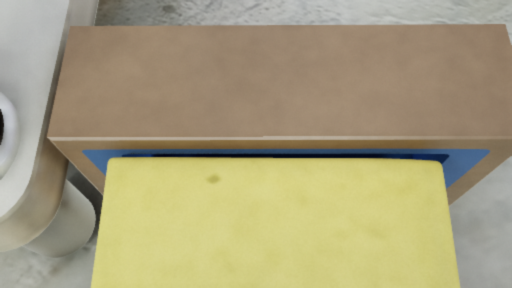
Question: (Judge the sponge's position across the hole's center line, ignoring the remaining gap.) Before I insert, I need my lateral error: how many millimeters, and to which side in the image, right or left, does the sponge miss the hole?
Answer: 2 mm, left
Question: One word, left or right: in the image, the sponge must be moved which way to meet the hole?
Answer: right
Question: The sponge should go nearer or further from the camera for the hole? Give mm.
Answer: Further, 6 mm.
